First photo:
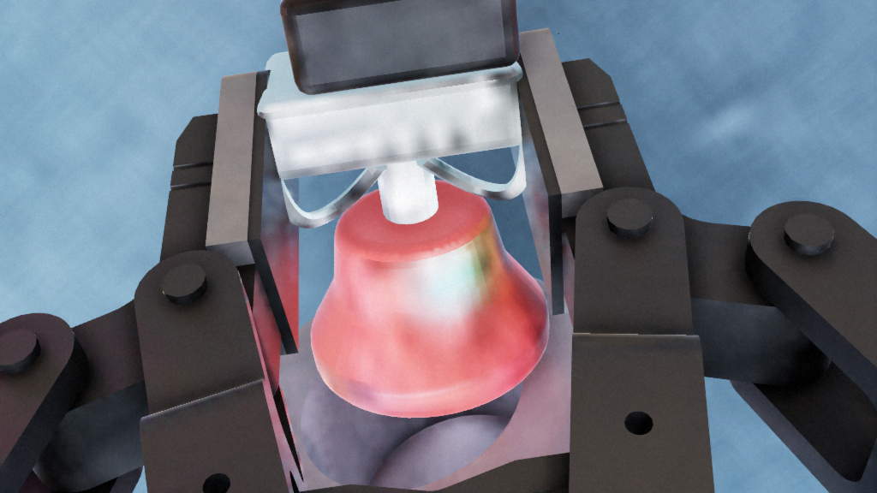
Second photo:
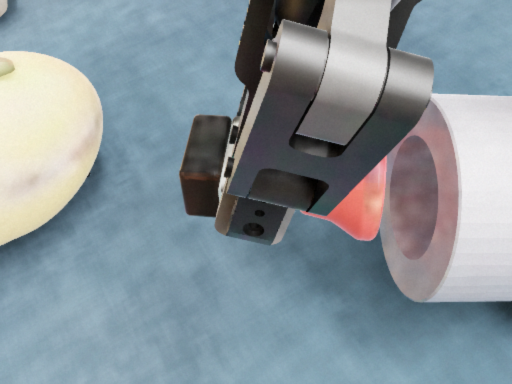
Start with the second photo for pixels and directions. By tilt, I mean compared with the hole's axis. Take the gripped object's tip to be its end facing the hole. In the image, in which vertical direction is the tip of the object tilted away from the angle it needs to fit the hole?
Down

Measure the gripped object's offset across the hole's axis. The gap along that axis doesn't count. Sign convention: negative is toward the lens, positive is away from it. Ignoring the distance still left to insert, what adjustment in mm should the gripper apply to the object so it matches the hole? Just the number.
-5.1

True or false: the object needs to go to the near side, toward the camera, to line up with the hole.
True

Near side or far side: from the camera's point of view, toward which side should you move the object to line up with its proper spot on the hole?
Near side

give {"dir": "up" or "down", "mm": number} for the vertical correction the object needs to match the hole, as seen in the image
{"dir": "down", "mm": 5.1}

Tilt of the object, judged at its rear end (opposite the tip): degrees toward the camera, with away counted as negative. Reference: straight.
-12°

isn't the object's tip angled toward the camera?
yes

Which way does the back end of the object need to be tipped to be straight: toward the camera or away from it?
The back end needs to be tipped toward the camera.
